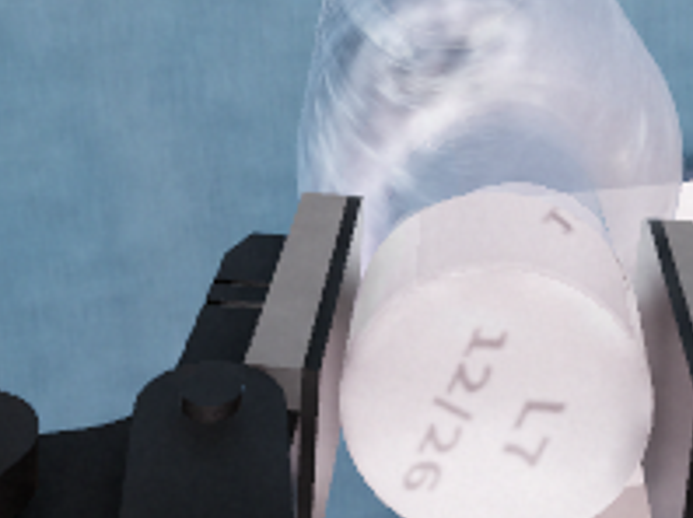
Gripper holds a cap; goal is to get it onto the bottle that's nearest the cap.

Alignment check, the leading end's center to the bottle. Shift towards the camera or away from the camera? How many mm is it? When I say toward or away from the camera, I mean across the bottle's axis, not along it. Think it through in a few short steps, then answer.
Leading end at (495, 324), bottle at (513, 282)
Gap along the axis ≈ 10.7 mm
Pushed straight on, it lands at (488, 277)
Its miss has a component of 9.0 px towards the camera
Scale that way ≈ 7.58 px/mm
Offset = 9.0 / 7.58 = 1.2 mm
So: Away, 1.2 mm
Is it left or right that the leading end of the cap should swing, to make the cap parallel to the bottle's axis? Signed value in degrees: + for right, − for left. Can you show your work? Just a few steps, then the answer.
Leading end at (495, 324)
10 mm back along its center line: (494, 374)
If it were straight, that would be at (501, 375)
The difference has a component of 6.9 px left
At about 9.49 px/mm, that's 6.9 / 9.49 = 0.7 mm
Its tail end leans asin(0.7 / 10) = 4° that way, so its leading end points right
So: -4
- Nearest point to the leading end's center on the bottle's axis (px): (520, 330)
